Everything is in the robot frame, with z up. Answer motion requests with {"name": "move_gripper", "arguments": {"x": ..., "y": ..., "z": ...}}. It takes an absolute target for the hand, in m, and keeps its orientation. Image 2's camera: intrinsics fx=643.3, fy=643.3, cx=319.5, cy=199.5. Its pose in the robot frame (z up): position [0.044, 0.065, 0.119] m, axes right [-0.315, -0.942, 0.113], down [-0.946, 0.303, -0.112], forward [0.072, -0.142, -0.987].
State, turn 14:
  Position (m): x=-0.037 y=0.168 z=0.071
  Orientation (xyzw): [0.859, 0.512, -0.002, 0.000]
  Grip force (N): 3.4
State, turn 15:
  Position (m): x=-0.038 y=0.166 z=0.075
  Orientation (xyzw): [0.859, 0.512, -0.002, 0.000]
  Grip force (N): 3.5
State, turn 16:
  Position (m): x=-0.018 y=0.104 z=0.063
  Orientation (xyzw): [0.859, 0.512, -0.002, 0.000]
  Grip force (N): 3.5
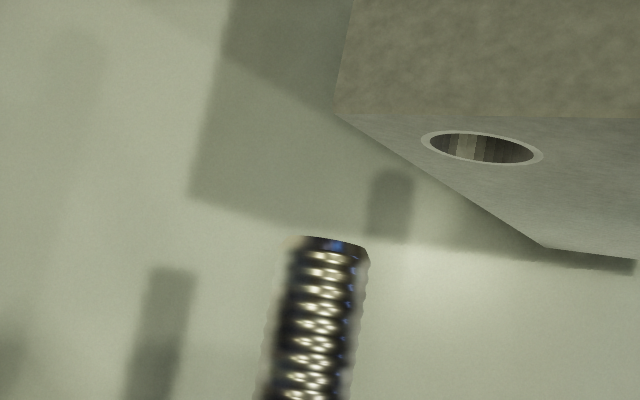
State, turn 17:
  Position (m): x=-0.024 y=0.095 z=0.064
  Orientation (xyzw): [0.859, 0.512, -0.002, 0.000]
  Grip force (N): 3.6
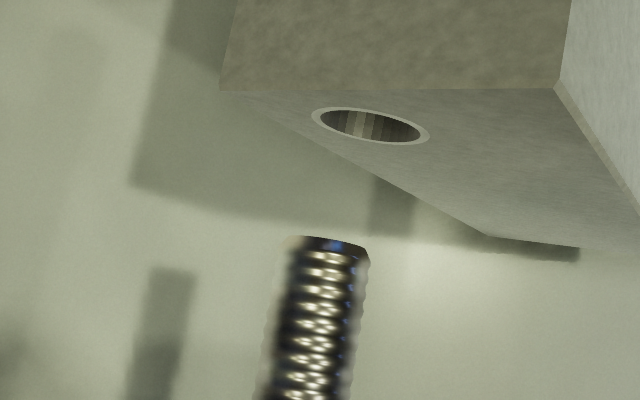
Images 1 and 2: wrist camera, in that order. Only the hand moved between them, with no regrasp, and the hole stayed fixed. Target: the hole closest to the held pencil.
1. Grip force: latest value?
3.6 N
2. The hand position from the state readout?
x=-0.024 y=0.095 z=0.064
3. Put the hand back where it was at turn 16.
{"name": "move_gripper", "arguments": {"x": -0.018, "y": 0.104, "z": 0.063}}
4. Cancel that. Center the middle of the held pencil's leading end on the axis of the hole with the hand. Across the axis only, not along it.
{"name": "move_gripper", "arguments": {"x": -0.025, "y": 0.093, "z": 0.060}}
